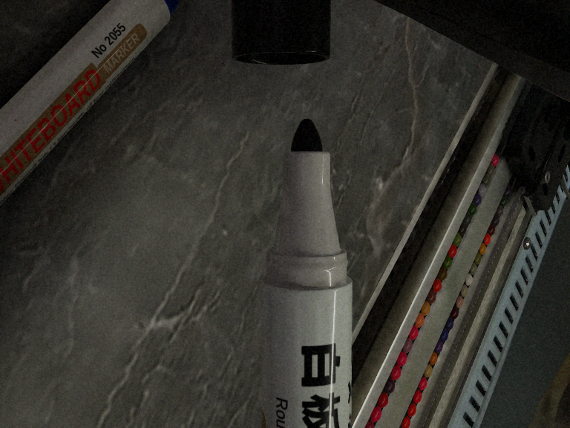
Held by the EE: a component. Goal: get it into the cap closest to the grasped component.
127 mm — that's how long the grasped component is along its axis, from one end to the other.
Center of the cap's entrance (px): x=280, y=59
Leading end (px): x=306, y=118
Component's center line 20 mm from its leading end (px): x=306, y=254
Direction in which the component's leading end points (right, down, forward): [0.00, -1.00, -0.10]
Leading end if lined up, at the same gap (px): x=281, y=118
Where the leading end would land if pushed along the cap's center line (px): x=307, y=58
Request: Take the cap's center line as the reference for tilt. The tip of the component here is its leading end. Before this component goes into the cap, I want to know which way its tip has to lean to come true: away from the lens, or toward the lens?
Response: Toward the lens
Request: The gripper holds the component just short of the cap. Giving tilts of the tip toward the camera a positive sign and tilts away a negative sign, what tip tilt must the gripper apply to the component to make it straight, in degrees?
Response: +4.2°
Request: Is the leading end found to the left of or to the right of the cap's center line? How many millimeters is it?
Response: Right, 4 mm
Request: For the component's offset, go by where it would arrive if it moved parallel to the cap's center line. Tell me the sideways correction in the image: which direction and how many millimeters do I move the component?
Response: Left, 4 mm
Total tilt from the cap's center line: 4.2°
